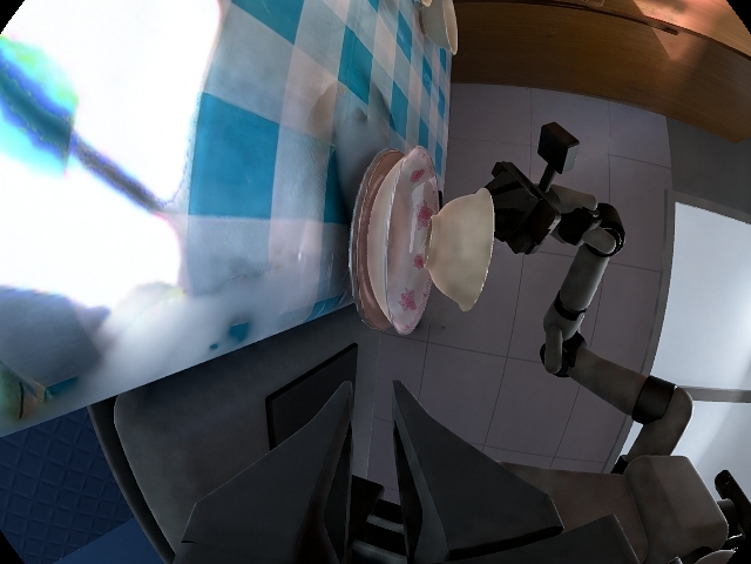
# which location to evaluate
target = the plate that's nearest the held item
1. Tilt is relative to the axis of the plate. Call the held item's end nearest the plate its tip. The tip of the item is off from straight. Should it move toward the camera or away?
away

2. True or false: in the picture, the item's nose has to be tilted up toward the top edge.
False

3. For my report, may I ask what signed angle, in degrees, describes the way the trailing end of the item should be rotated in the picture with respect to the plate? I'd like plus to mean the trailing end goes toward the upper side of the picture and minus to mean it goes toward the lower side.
+3°
